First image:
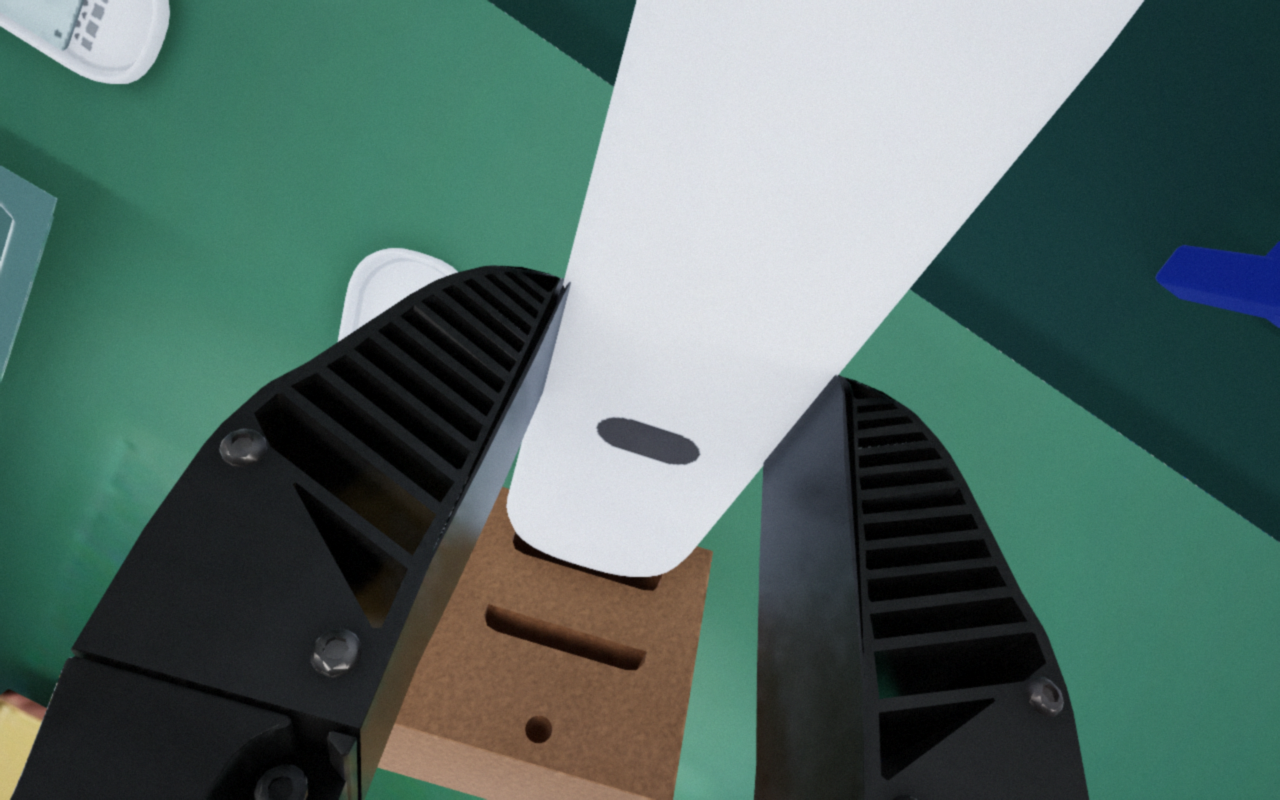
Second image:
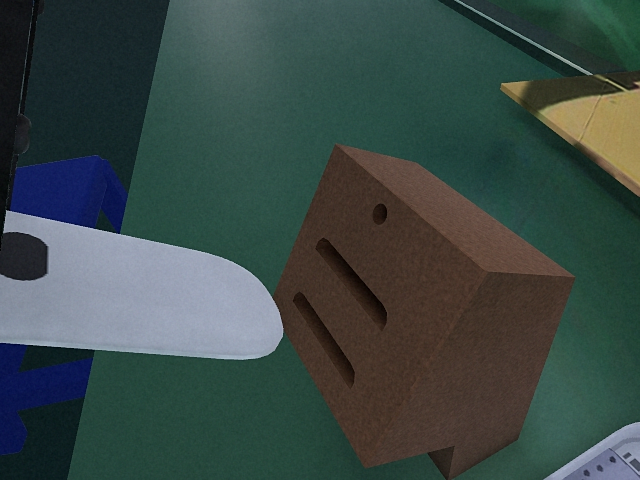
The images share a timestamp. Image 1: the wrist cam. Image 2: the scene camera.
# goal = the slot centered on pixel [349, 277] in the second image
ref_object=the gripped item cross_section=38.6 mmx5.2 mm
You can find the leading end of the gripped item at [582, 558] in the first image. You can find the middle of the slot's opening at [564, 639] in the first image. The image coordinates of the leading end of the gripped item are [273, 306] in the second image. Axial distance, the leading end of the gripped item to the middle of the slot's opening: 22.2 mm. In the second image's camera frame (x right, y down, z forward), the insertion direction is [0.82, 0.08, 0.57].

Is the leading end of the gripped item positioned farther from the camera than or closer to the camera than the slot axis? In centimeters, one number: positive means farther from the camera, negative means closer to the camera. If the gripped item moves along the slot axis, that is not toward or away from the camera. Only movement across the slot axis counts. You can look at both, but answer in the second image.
0.40
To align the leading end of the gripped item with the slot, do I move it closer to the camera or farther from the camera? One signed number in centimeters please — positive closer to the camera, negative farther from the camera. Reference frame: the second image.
0.40
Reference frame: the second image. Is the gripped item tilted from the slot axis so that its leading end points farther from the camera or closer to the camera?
farther
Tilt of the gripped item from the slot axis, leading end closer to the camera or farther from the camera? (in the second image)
farther
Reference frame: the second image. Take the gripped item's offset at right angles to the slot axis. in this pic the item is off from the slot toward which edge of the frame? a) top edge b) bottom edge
b
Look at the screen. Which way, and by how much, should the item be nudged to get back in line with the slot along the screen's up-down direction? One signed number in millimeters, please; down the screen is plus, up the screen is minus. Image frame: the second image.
-8.2 mm
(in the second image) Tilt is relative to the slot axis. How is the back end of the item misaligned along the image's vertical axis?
Tilted up
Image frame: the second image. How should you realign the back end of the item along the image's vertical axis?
Tilt it down
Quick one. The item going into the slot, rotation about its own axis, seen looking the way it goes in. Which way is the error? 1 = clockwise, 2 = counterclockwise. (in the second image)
2
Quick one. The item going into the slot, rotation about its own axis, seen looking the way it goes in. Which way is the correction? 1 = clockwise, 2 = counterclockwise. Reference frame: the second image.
1
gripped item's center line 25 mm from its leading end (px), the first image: [606, 512]
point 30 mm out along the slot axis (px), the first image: [586, 579]
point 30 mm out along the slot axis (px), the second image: [255, 274]
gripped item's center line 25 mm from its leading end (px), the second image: [184, 292]
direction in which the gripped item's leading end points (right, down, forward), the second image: [0.79, 0.21, 0.58]
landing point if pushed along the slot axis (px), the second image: [340, 306]
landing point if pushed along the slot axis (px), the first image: [567, 602]
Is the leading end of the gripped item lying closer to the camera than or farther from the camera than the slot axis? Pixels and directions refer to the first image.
farther
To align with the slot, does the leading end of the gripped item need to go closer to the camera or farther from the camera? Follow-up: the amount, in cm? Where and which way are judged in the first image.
0.89 cm closer
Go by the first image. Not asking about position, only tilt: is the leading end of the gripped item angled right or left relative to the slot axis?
left
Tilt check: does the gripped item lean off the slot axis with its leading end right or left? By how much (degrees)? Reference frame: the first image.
3 degrees left
